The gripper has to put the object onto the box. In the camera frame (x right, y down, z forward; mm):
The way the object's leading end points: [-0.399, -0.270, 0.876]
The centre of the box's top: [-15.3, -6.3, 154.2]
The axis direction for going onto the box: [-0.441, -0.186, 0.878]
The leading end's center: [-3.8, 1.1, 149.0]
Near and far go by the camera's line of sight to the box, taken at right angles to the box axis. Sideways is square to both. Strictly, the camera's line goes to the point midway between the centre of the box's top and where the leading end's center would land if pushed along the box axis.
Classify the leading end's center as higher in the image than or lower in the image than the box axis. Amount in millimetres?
2 mm lower
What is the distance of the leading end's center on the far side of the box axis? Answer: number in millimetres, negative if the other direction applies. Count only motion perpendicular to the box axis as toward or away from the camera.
9
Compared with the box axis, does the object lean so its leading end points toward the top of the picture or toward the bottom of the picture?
up
